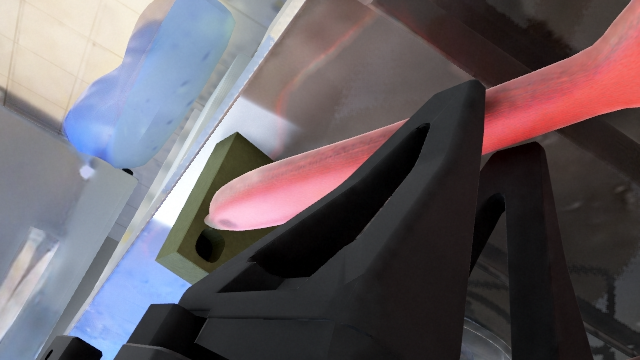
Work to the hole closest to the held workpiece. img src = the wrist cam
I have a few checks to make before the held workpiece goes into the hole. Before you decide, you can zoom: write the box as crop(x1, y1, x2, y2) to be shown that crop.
crop(130, 140, 280, 290)
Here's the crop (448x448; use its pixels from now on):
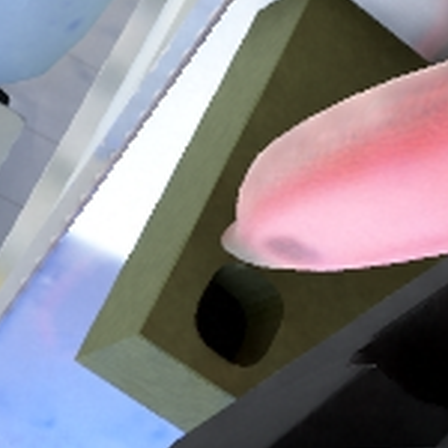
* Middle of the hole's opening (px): [240, 314]
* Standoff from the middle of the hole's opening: 3 mm
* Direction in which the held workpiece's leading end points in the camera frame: [-0.58, 0.21, 0.79]
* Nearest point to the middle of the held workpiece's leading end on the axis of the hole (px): [251, 309]
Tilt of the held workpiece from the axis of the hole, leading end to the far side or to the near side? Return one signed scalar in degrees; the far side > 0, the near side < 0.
+7
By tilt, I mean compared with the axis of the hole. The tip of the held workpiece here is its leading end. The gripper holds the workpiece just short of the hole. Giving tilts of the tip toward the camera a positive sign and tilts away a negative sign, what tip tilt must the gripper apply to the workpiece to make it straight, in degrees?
+7°
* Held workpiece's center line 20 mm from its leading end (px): [301, 217]
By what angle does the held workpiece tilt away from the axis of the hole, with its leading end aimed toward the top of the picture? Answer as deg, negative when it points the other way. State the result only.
+2
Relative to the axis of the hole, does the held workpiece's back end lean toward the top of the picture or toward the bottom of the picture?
Down
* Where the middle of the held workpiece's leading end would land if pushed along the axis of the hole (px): [225, 245]
